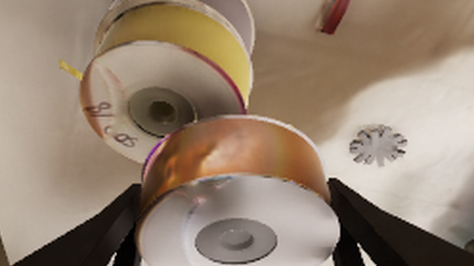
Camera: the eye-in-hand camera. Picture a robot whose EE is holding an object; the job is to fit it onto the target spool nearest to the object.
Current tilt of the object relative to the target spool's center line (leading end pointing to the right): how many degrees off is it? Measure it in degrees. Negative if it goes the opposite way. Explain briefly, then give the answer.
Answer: Leading end at (232, 183)
20 mm back along its center line: (235, 227)
If it were straight, that would be at (225, 227)
The difference has a component of 8.5 px to the right
At about 2.86 px/mm, that's 8.5 / 2.86 = 3.0 mm
Its back end leans asin(3.0 / 20) = 9° that way, so its leading end points to the left
Answer: -9
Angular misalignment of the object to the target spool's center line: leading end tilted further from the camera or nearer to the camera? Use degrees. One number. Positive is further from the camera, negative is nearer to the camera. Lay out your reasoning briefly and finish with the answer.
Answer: Leading end at (232, 183)
20 mm back along its center line: (235, 227)
If it were straight, that would be at (225, 227)
The difference has a component of 1.8 px nearer to the camera
At about 1.63 px/mm, that's 1.8 / 1.63 = 1.1 mm
Its back end leans asin(1.1 / 20) = 3° that way, so its leading end points further from the camera
Answer: 3
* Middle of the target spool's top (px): (161, 113)
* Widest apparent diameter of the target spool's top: 172 px
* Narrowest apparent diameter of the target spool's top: 121 px
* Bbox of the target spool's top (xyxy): [80, 41, 247, 170]
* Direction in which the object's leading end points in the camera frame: [0.01, -0.74, 0.67]
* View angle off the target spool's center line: 45 degrees
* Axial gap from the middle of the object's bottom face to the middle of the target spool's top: 25.6 mm
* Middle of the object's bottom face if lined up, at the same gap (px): (147, 160)
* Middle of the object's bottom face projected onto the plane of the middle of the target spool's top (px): (240, 135)
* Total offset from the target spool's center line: 33.1 mm
